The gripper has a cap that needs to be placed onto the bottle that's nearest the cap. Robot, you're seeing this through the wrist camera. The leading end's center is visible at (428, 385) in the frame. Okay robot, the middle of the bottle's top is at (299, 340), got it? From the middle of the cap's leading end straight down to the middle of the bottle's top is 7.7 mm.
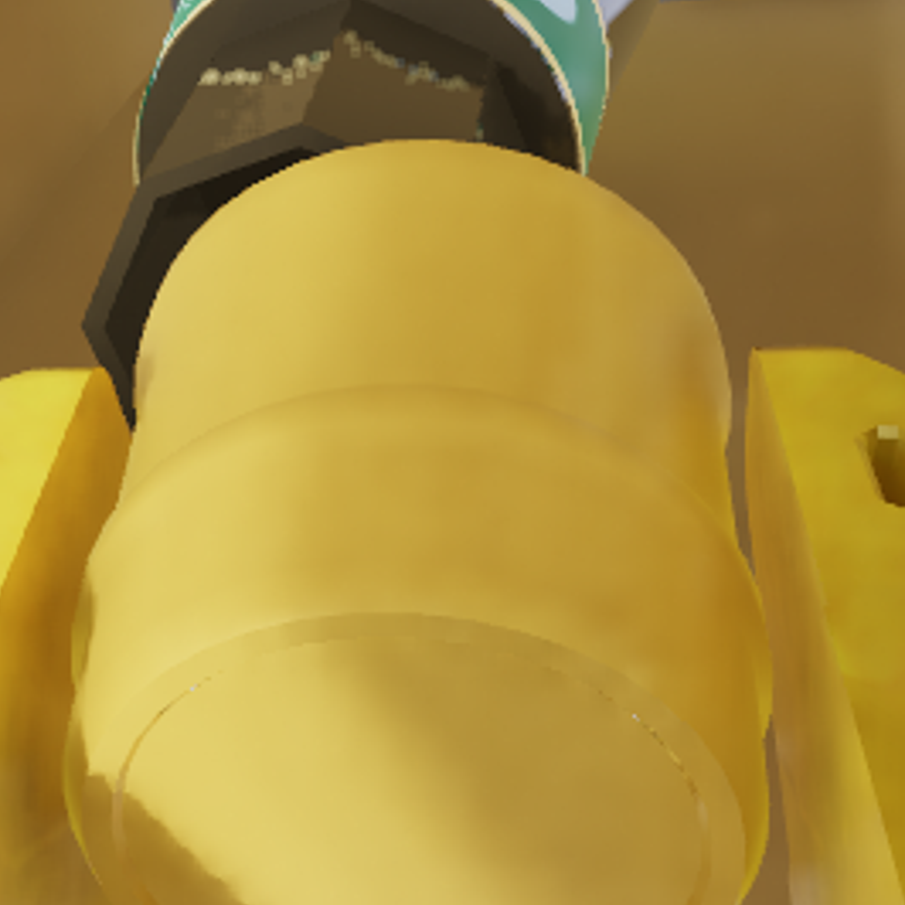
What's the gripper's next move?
Tilt the cap's tail end 5° left and 12° closer to the camera, pivoting on its leading end. Move the cap 0.82 cm left and 0.28 cm farther from the camera. Then slide it straight on.

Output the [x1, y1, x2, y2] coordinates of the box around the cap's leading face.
[144, 139, 724, 595]

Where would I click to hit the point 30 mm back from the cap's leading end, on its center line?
(408, 783)

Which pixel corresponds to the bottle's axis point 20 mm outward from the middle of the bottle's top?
(249, 489)

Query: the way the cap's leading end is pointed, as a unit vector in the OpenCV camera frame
[0.12, -0.58, 0.81]

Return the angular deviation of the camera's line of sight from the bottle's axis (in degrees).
25°

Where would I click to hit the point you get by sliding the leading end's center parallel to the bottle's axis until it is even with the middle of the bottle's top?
(437, 333)

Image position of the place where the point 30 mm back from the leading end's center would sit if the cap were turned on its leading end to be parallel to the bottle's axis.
(377, 668)
